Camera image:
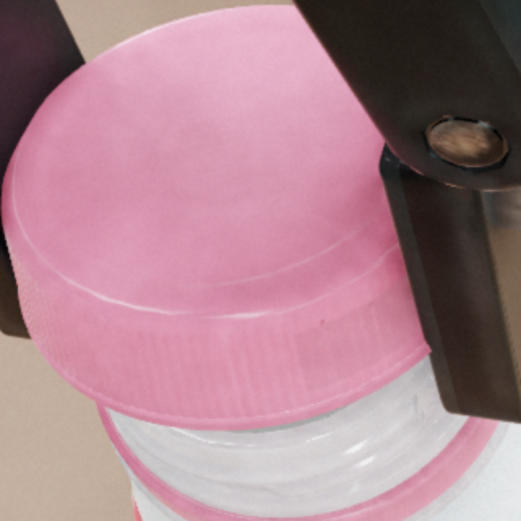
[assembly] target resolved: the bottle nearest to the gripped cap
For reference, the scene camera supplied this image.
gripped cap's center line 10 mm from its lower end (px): (225, 162)
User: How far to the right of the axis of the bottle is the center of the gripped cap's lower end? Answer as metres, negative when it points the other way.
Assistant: -0.0001
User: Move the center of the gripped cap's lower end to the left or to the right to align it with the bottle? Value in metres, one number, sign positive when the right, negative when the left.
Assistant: 0.0001
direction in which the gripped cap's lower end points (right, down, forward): [0.27, 0.71, 0.65]
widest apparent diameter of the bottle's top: 388 px
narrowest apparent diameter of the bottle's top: 327 px
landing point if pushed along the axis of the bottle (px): (261, 273)
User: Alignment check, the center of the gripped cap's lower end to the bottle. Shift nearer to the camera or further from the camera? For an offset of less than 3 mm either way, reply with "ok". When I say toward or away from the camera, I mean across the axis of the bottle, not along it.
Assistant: ok
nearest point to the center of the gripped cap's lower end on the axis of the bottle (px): (247, 245)
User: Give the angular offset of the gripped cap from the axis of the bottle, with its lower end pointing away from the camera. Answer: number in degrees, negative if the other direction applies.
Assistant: -11.9
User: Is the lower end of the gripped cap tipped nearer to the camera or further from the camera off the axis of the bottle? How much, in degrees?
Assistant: 11.9° nearer
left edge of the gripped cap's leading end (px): (26, 325)
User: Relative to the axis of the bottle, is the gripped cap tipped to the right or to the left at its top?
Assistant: right
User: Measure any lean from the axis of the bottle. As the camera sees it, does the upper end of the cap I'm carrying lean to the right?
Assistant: Yes
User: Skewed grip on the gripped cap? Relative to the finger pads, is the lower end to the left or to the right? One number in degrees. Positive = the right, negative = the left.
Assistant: -0.2
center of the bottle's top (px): (262, 273)
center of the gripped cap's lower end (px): (246, 244)
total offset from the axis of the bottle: 0.0001 m
